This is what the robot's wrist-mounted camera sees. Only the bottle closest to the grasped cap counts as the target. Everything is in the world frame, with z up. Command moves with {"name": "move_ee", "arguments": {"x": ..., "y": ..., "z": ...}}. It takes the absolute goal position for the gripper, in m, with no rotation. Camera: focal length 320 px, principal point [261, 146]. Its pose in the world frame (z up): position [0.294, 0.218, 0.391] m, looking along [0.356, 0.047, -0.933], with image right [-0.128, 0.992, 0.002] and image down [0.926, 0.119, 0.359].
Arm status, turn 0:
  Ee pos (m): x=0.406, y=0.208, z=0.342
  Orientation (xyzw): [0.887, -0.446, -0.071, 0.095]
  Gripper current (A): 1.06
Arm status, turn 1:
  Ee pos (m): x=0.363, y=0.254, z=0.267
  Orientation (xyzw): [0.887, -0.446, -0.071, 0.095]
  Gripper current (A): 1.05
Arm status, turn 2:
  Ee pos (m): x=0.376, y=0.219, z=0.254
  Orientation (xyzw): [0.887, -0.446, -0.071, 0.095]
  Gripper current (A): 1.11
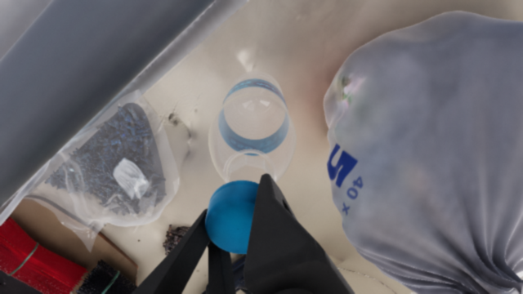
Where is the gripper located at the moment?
x=0.376, y=0.219, z=0.254
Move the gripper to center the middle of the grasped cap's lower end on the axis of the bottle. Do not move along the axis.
{"name": "move_ee", "arguments": {"x": 0.374, "y": 0.221, "z": 0.254}}
